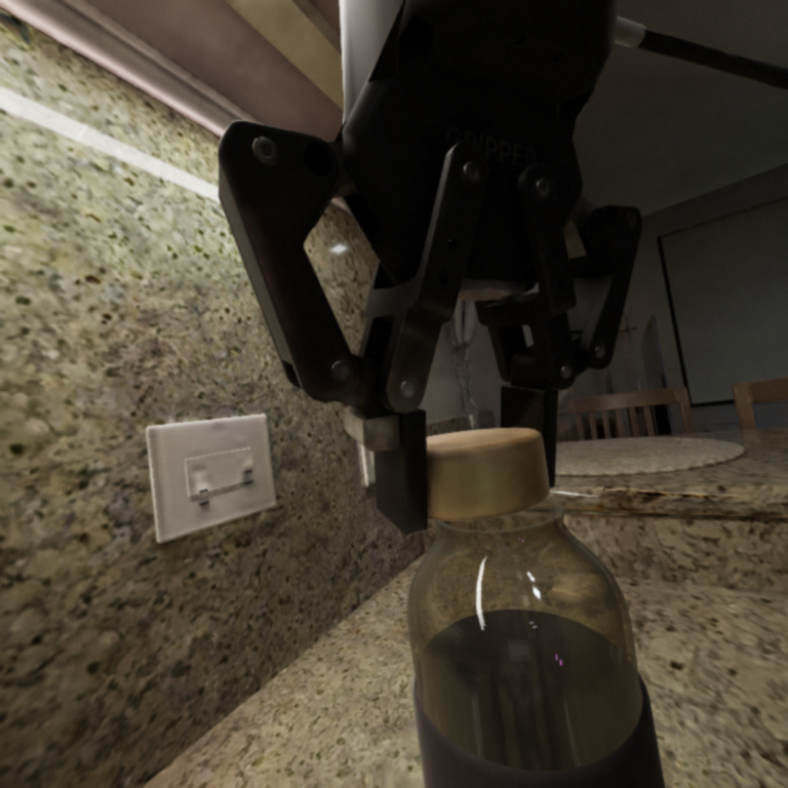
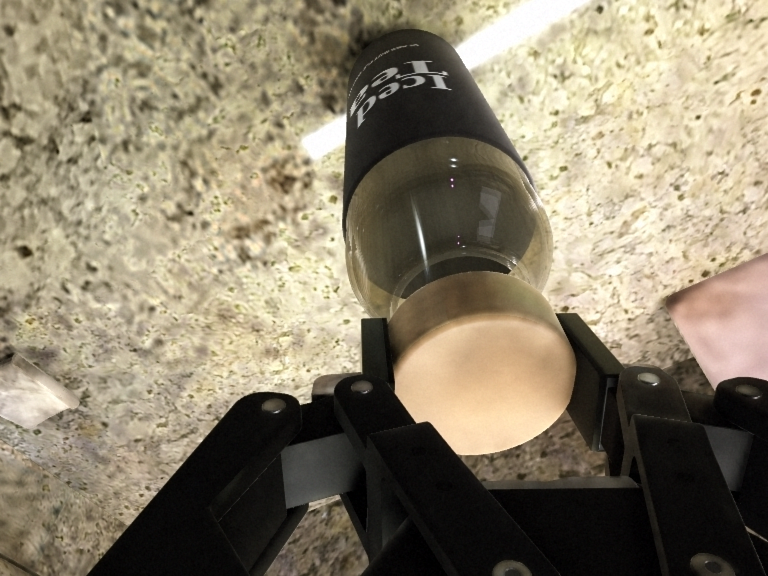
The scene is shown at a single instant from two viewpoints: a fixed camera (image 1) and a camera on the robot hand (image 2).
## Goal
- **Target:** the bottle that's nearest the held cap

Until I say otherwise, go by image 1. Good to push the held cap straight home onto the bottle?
Not yet. Shift the held cap 6.8 mm to the right and 5.3 mm nearer to the camera. Then slide it straight on.
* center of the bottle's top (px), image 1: x=496, y=510
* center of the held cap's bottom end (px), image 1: x=473, y=497
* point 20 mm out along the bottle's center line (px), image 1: x=486, y=449
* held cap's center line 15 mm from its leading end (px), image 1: x=467, y=454
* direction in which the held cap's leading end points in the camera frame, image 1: [0.13, 0.99, -0.03]
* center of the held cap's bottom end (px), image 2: x=468, y=341
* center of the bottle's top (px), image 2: x=461, y=311
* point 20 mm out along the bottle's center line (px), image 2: x=473, y=358
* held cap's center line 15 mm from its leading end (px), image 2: x=478, y=376
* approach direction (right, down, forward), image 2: [-0.04, -0.57, 0.82]
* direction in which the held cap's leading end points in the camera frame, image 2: [-0.05, -0.55, 0.84]
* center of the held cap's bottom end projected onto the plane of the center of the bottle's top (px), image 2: x=467, y=334
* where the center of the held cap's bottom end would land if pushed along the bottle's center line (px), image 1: x=474, y=507
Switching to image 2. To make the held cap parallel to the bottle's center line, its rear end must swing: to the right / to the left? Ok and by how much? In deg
left, 1°
